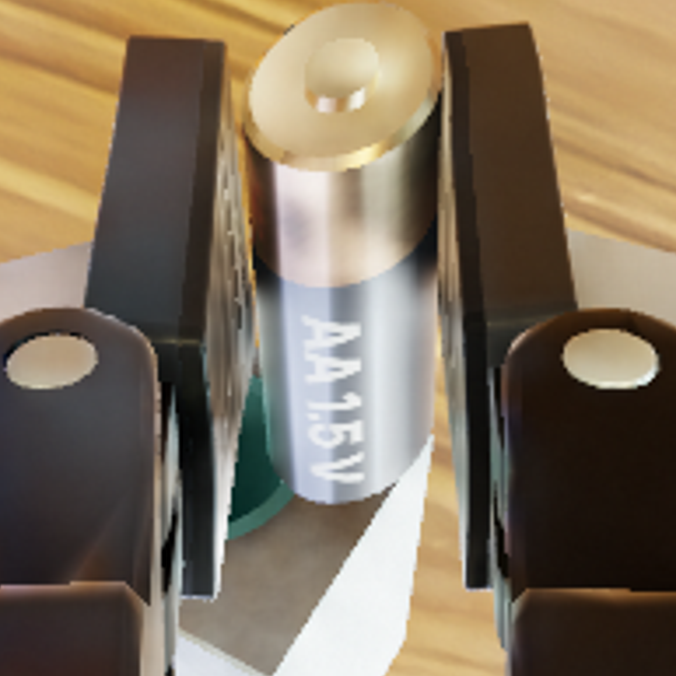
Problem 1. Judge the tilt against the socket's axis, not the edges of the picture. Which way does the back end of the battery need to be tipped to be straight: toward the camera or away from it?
The back end needs to be tipped away from the camera.

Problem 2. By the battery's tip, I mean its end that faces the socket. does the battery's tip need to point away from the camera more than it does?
no

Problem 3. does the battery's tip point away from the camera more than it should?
yes

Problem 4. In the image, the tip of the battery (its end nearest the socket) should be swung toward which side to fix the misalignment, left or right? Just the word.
left

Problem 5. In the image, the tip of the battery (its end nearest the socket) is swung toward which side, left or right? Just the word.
right

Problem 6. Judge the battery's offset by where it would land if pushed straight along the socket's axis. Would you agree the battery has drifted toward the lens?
Yes

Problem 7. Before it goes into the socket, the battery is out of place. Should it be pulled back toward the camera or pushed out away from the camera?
Pushed out

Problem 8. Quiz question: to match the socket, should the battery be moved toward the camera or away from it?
Away from it

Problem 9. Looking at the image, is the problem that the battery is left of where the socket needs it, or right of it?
It's right of it.
